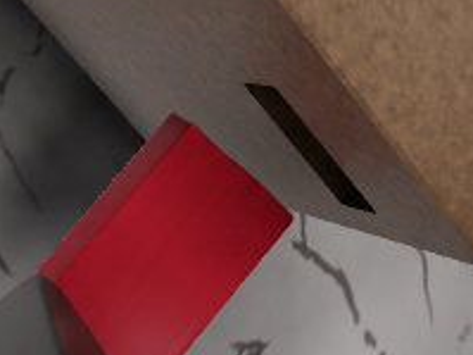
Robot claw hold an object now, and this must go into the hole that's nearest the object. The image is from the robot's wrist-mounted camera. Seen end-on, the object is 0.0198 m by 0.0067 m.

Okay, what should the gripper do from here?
Tilt the object's back end 3 degrees left and 10 degrees toward the camera, pivoting on its leading end. Turn it 4 degrees counterclockwise, as seen from its back end. Move the object 5.4 mm right and 4.7 mm toward the camera. Then push it straight in.
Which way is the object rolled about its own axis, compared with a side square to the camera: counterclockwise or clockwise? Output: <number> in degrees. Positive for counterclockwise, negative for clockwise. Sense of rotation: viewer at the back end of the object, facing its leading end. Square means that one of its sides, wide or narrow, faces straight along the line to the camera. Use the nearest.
-29
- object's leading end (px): [236, 163]
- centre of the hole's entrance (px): [310, 148]
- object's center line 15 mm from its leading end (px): [157, 258]
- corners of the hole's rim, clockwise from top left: [241, 82], [274, 86], [378, 214], [341, 204]
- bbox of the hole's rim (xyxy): [241, 82, 378, 214]
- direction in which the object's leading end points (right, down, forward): [0.63, -0.76, 0.12]
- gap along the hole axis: 6.5 mm
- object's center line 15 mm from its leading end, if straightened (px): [152, 252]
